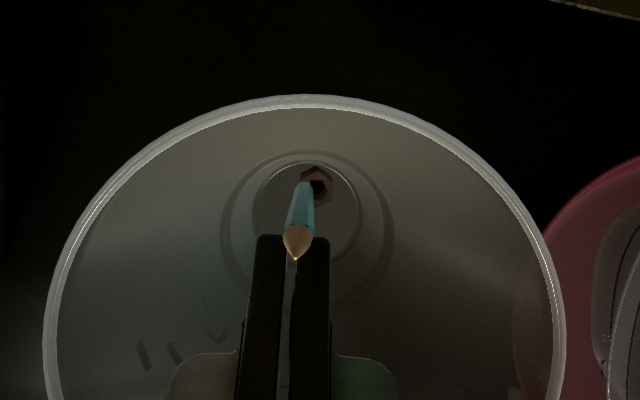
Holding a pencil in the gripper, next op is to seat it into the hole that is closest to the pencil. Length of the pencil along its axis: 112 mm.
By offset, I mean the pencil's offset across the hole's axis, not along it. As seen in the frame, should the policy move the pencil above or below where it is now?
Below

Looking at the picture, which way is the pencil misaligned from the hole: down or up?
Up

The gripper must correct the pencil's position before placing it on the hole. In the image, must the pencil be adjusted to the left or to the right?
To the right

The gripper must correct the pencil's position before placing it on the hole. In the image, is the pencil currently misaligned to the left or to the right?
To the left

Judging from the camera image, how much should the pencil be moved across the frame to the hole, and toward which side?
5.4 mm toward the right
